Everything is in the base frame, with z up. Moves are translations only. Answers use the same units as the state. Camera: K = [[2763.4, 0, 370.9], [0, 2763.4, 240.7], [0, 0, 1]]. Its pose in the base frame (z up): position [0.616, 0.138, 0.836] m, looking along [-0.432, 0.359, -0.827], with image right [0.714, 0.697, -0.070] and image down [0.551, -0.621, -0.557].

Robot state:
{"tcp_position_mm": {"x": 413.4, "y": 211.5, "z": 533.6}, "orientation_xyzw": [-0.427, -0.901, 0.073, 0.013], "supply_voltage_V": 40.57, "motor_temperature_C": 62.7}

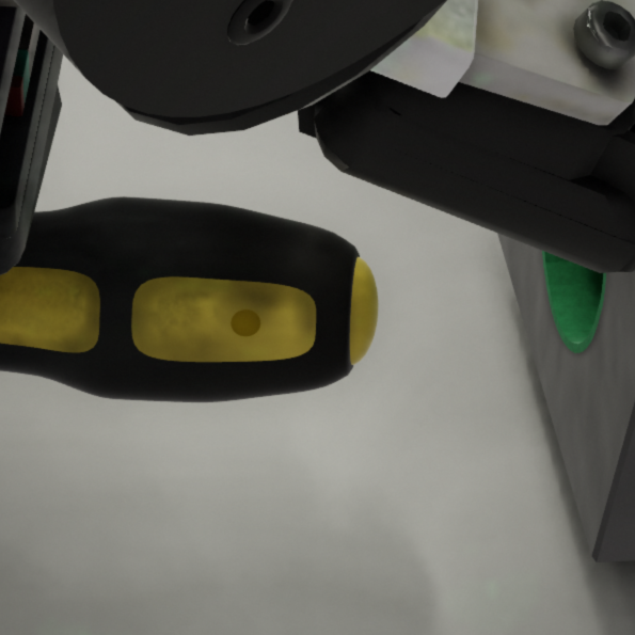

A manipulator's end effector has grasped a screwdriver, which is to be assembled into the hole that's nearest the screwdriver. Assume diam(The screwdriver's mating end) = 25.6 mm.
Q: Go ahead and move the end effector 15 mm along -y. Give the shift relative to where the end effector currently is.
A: {"x": 0.0, "y": -15.0, "z": 0.0}
